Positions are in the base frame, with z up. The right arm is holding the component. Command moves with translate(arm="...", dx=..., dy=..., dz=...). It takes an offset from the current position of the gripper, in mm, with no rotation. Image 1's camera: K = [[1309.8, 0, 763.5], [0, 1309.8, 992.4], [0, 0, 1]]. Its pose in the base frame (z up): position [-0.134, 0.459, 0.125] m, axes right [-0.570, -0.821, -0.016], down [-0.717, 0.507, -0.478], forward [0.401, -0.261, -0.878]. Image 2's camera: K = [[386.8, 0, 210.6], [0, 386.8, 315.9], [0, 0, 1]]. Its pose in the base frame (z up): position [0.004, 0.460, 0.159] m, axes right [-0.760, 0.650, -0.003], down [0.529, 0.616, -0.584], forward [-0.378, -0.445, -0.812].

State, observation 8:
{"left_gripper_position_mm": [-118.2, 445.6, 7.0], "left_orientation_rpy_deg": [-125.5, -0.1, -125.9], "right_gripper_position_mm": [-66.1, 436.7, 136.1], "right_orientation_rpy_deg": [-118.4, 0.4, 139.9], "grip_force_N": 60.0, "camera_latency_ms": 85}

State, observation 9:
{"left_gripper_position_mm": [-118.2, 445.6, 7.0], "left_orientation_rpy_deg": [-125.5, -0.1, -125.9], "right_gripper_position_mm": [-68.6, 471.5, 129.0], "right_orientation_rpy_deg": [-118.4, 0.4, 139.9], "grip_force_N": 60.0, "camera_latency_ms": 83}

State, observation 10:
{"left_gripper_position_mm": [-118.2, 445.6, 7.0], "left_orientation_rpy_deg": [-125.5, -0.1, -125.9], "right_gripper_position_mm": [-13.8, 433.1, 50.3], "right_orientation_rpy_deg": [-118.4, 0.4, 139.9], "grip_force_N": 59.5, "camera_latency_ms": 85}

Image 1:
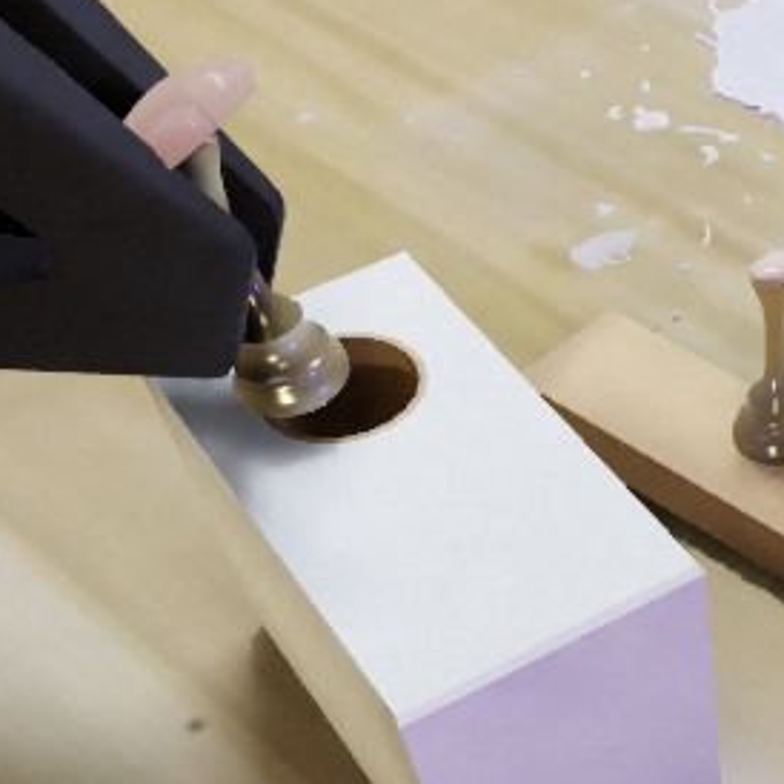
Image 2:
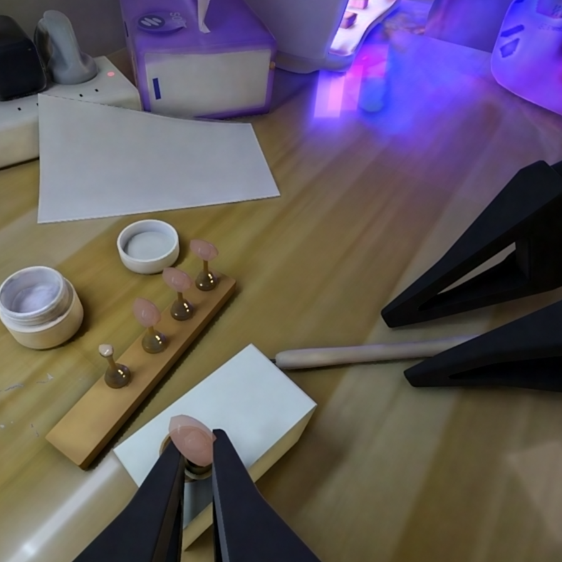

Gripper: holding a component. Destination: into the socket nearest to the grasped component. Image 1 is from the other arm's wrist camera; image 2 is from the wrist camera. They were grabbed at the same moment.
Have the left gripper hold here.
translate(arm="left", dx=0.0, dy=0.0, dz=0.0)
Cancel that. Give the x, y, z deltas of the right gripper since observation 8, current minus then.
[52.3, -3.6, -85.8]
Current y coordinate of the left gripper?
445.6 mm
